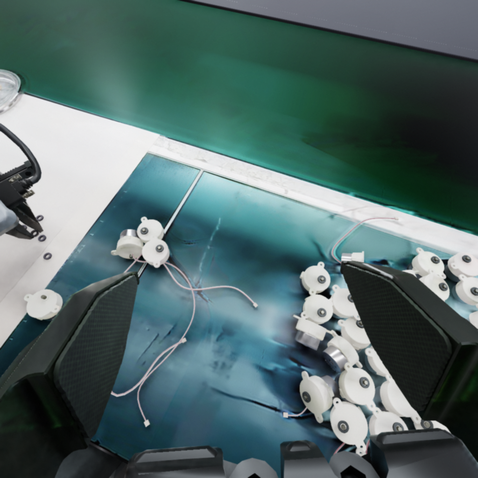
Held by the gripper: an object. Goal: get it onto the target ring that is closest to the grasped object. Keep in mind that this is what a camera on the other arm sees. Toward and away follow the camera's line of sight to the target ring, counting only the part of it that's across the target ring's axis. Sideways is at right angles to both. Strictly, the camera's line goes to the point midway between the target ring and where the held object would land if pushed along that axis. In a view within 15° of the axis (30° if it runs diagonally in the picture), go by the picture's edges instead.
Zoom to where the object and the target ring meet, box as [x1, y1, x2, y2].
[0, 180, 100, 280]
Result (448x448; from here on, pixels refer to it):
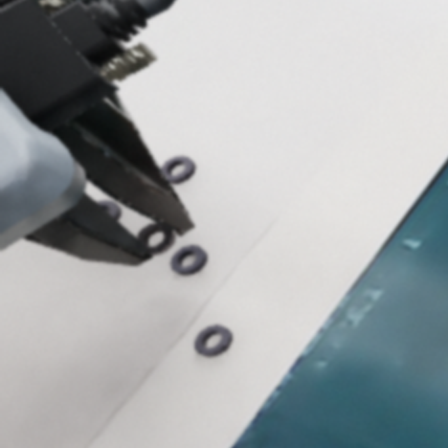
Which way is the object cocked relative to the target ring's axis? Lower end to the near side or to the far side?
far side
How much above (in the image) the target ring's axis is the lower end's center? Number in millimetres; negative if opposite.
-0.4
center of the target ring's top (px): (186,258)
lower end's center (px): (158,240)
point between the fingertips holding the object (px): (162,245)
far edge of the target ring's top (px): (176,251)
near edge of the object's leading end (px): (170,249)
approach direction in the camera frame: [-0.02, 0.46, 0.89]
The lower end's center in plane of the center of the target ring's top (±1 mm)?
no
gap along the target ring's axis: 11.7 mm
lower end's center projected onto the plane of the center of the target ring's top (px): (185,259)
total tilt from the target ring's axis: 8.0°
